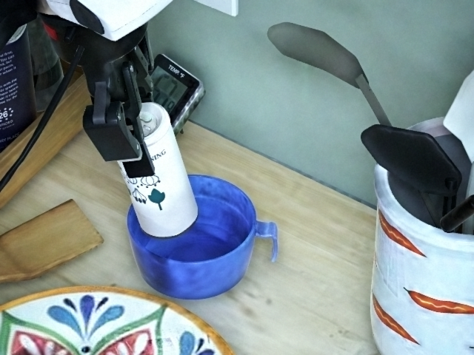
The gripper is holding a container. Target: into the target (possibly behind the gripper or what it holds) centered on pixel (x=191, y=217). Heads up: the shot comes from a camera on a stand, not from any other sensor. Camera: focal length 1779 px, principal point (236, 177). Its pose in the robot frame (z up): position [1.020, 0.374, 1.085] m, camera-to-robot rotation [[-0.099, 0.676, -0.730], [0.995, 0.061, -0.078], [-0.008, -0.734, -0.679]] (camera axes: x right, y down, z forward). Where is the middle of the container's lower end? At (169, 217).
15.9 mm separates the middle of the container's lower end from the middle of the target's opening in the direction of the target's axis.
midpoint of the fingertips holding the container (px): (146, 153)
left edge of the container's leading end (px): (139, 222)
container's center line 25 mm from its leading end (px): (162, 196)
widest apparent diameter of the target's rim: 123 px
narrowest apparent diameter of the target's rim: 85 px
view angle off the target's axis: 46°
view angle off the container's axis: 45°
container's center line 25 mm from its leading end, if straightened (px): (168, 195)
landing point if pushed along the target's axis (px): (169, 230)
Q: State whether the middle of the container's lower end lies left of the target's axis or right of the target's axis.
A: left
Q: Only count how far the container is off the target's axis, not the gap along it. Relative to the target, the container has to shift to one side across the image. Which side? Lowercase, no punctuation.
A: right
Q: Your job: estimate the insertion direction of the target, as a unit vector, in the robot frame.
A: [0.00, 0.00, -1.00]
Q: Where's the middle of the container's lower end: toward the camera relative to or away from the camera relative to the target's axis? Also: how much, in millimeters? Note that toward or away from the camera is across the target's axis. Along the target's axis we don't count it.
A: 14.5 mm toward
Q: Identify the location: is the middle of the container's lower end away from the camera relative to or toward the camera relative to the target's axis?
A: toward
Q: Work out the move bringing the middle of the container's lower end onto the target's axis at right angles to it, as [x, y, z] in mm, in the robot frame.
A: [-17.2, 16.4, 0.0]
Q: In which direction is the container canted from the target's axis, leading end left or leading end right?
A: right
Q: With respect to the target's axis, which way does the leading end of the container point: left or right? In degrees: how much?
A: 11° right
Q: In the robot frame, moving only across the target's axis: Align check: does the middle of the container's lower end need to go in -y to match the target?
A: no
